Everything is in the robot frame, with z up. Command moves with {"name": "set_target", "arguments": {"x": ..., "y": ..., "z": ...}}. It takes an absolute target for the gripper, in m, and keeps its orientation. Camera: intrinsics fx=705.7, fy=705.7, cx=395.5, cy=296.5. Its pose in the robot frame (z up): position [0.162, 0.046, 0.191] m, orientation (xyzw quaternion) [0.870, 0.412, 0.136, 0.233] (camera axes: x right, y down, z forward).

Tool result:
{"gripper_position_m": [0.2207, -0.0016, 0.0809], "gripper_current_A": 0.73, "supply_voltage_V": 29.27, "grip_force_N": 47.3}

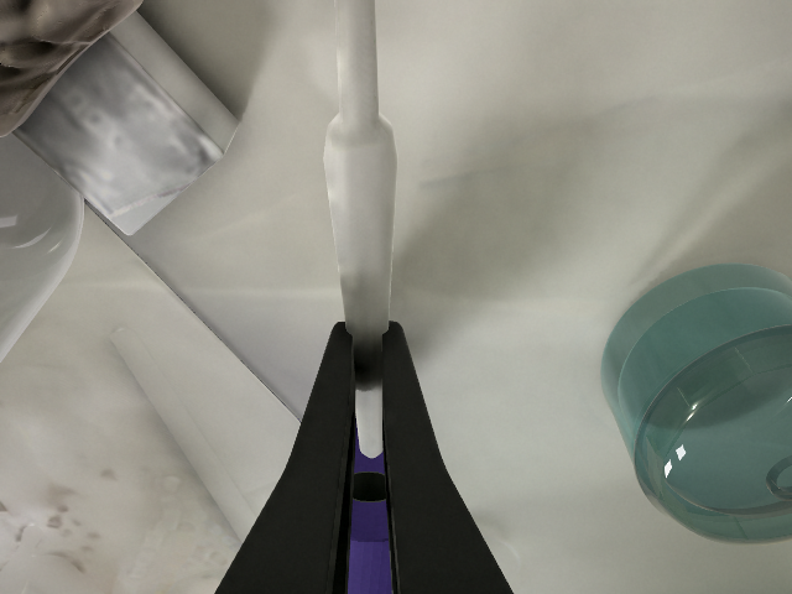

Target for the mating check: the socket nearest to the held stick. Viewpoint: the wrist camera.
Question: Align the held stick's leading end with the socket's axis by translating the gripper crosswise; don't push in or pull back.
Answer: {"name": "set_target", "arguments": {"x": 0.2207, "y": -0.0015, "z": 0.0791}}
